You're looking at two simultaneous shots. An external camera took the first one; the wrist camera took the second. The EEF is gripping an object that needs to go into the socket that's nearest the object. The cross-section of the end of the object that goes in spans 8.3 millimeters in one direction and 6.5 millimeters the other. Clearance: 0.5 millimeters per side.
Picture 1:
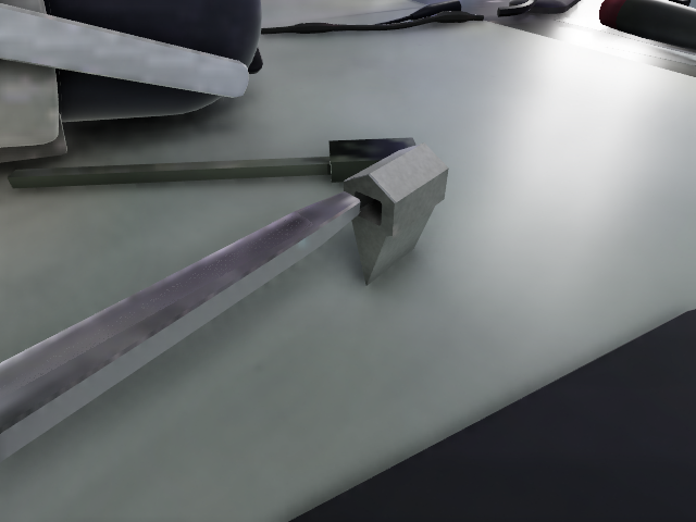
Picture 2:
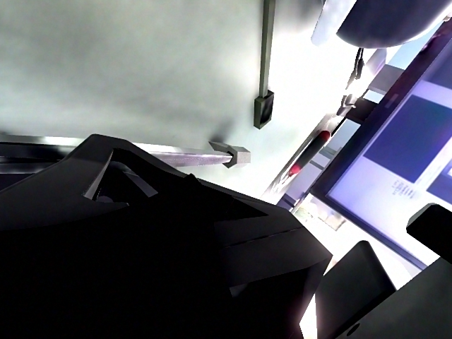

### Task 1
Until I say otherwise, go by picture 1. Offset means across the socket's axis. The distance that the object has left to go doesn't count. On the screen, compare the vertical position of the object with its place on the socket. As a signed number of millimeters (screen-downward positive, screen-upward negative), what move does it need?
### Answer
+3 mm
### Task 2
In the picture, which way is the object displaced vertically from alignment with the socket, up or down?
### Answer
Up
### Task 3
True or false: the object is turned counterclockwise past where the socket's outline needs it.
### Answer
False
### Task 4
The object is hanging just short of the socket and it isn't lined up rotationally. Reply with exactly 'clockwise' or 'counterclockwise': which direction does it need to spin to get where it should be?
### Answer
counterclockwise
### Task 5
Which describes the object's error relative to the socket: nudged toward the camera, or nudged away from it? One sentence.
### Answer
It's nudged toward the camera.
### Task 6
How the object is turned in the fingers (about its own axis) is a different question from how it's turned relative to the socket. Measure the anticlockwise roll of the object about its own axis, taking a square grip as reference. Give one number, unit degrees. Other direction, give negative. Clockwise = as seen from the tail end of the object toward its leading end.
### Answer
-5
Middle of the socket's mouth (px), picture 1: (367, 208)
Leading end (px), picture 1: (351, 202)
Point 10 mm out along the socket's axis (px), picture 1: (342, 224)
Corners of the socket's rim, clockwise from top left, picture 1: (354, 190), (382, 202), (380, 226), (354, 214)
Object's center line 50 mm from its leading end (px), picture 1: (178, 305)
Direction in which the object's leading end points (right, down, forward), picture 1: [0.67, -0.47, 0.58]
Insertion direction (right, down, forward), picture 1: [0.66, -0.47, 0.58]
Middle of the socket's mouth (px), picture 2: (228, 157)
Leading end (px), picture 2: (229, 157)
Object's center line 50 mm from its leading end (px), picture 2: (185, 157)
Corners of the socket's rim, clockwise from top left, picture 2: (228, 150), (234, 154), (229, 164), (223, 159)
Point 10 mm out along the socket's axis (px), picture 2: (221, 157)
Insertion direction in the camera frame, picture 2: [0.56, -0.05, 0.82]
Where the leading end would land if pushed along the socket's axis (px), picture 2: (232, 157)
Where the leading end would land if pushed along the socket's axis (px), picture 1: (363, 195)
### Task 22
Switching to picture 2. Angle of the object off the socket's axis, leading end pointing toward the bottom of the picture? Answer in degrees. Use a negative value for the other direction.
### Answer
0
